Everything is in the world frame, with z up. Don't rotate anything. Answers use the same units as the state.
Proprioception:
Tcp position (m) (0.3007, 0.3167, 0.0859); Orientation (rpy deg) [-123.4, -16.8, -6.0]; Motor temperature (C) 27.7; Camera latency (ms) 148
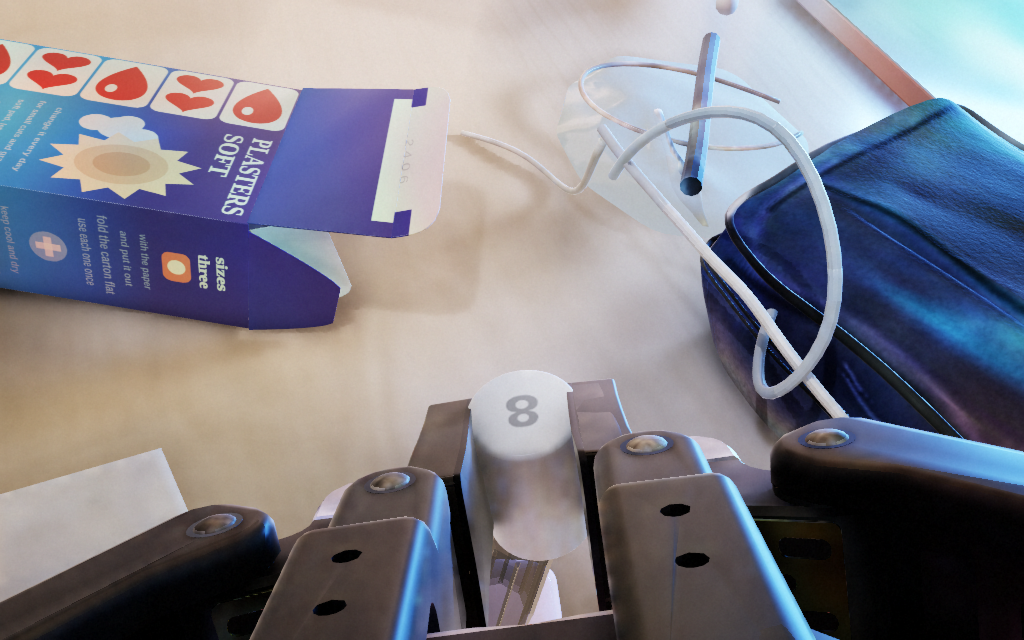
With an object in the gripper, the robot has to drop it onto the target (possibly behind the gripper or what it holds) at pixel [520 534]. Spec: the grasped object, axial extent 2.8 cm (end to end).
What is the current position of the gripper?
(0.3007, 0.3167, 0.0859)
